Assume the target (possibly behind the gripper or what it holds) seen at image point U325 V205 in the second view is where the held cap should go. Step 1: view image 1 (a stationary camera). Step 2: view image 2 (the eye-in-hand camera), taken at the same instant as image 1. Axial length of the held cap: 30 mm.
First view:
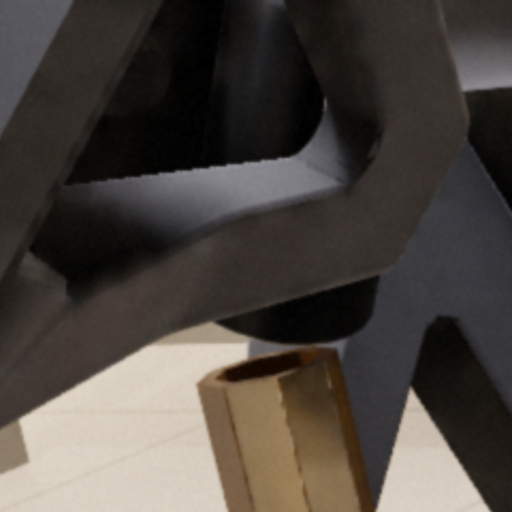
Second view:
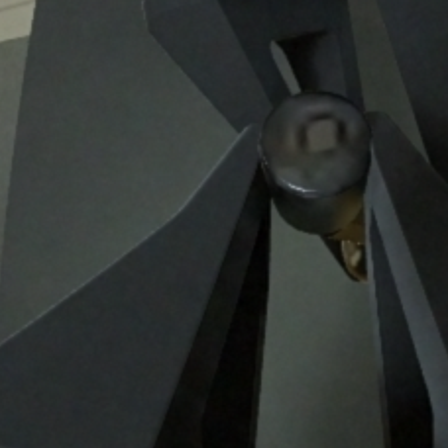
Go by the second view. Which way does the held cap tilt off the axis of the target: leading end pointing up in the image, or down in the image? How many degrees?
12° down
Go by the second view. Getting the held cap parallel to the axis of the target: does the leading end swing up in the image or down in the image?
up
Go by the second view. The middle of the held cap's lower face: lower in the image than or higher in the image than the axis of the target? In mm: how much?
1.9 mm higher
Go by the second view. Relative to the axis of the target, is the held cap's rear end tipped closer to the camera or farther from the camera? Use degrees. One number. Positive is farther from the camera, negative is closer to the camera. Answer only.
-24
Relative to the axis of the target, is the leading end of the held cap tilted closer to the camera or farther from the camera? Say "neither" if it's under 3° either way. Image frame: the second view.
farther
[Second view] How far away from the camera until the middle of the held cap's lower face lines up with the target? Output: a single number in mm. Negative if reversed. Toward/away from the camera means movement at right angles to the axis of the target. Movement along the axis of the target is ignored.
0.4
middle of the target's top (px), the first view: (266, 365)
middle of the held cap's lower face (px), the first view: (276, 304)
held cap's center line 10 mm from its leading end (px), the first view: (294, 194)
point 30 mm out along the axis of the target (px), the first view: (182, 5)
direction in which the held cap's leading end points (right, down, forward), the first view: [-0.19, 0.84, 0.52]
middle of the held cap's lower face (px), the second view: (318, 191)
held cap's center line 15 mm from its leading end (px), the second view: (317, 169)
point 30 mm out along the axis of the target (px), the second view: (230, 175)
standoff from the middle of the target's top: 4.7 mm
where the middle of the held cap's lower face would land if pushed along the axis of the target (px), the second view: (330, 195)
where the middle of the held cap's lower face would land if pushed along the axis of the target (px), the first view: (289, 359)
